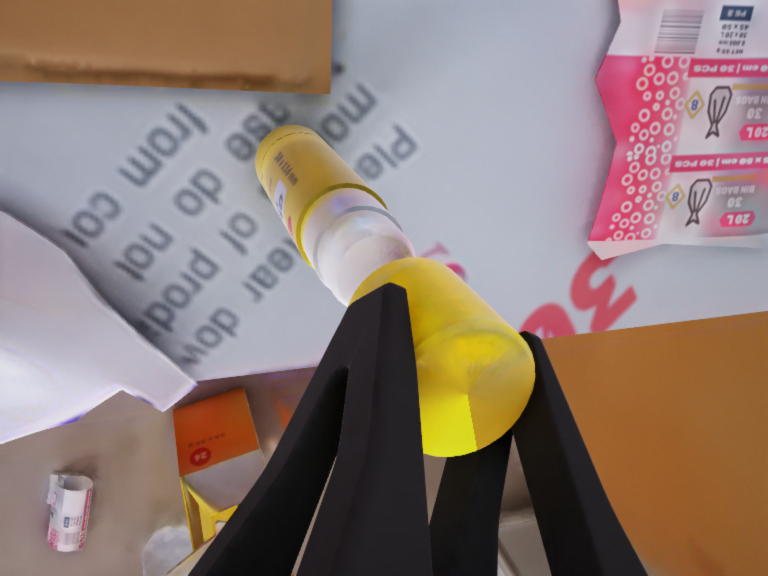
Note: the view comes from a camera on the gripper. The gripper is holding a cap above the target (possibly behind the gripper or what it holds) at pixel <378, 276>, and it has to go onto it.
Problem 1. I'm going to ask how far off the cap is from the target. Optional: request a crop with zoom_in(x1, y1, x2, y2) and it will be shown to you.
zoom_in(280, 170, 530, 420)
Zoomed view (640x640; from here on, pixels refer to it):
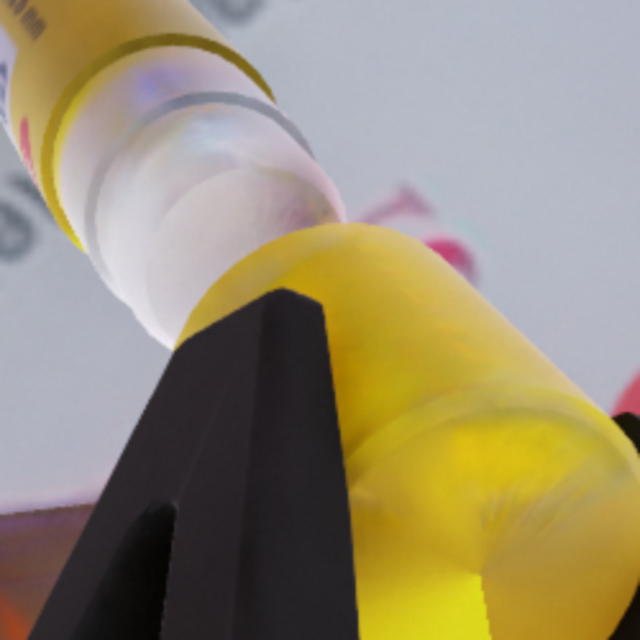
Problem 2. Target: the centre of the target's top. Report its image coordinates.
x=252, y=272
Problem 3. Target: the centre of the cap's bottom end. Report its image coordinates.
x=326, y=379
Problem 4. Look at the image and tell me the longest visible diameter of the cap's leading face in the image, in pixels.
335 px
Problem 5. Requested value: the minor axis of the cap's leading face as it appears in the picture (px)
280 px
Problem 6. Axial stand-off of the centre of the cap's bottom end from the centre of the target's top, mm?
16.8 mm
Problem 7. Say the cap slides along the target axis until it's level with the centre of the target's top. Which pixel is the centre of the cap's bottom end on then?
x=261, y=292
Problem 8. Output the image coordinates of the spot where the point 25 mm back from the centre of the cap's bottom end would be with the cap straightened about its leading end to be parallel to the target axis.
x=452, y=545
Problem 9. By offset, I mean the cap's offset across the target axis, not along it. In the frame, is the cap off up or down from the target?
down
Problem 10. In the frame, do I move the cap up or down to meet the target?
up
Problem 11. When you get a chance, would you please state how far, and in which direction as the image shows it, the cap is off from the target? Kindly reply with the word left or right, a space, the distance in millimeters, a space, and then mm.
right 0.8 mm
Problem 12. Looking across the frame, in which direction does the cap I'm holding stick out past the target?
To the right.
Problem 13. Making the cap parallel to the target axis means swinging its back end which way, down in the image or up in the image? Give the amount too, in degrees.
0°
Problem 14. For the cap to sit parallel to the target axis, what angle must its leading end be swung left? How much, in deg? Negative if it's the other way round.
0
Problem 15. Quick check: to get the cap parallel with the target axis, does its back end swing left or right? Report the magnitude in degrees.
0°
